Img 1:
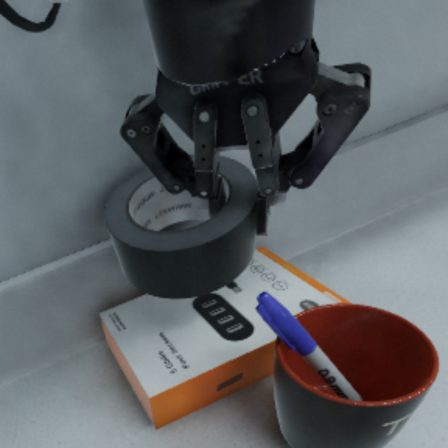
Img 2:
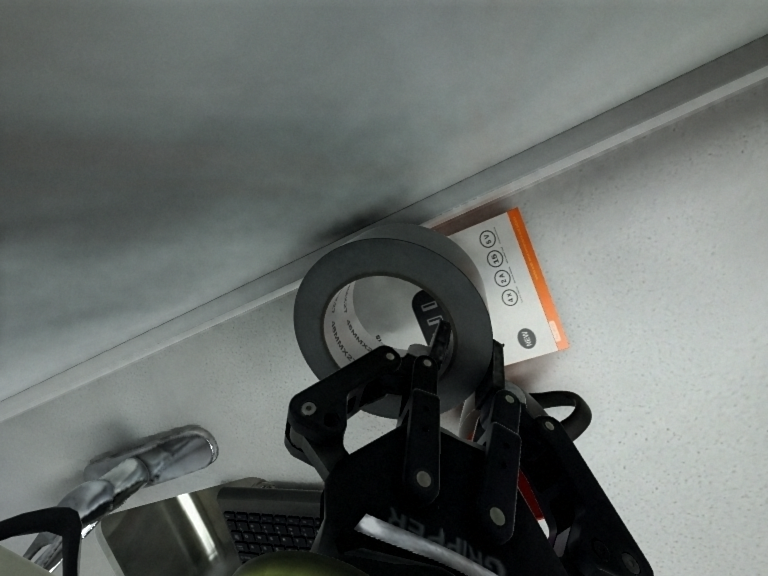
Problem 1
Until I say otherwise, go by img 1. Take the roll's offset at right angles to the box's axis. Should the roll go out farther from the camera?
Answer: No
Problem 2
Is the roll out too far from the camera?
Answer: Yes
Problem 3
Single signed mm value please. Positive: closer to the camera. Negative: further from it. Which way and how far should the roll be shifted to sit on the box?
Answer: 20.5
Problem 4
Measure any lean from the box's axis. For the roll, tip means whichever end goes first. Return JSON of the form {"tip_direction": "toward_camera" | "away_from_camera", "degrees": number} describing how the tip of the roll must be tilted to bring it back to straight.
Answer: {"tip_direction": "toward_camera", "degrees": 11}
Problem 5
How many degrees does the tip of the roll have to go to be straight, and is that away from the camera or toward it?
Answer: 11°, toward the camera
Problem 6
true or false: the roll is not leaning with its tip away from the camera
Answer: false
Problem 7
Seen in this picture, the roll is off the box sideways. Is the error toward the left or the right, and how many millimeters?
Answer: Toward the left, 22.0 mm
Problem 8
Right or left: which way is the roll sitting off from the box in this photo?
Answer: left
